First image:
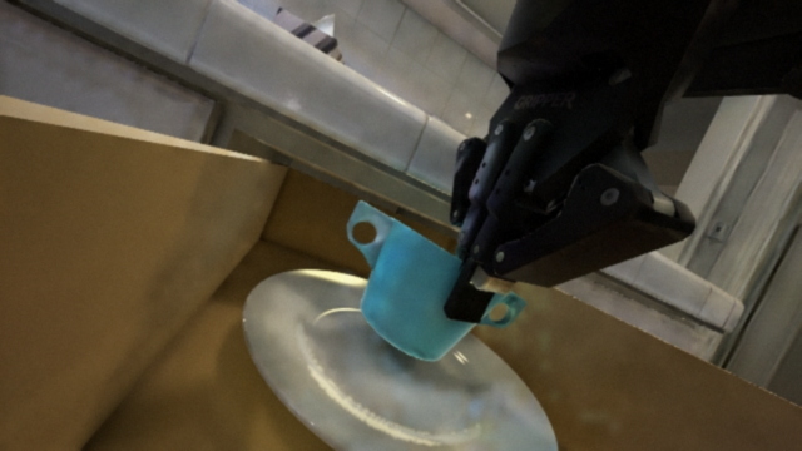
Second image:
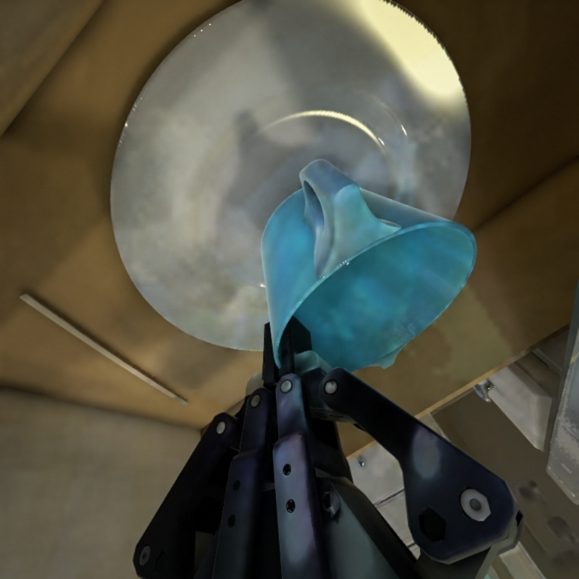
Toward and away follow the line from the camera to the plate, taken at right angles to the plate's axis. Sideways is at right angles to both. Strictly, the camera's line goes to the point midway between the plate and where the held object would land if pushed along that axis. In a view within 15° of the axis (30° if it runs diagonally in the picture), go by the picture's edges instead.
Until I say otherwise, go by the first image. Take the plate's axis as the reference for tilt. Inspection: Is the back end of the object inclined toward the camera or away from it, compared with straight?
The back end is inclined 5° away from the camera.
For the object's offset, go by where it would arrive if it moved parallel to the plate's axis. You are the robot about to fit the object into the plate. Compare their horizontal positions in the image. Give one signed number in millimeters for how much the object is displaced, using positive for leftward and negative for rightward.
+9.4 mm
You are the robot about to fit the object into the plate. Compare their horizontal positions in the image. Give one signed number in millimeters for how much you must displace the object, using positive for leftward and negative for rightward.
-9.4 mm
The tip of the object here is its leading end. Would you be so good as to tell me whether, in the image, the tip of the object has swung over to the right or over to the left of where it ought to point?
It has swung 7° over to the left.
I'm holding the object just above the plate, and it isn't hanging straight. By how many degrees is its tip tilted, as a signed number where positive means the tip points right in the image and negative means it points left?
-7°
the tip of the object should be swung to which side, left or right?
right
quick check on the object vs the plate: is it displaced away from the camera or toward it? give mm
toward the camera, 2.9 mm
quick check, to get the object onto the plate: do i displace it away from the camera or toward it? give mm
away from the camera, 2.9 mm
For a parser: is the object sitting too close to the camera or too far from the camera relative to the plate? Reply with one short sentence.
It is too close to the camera.
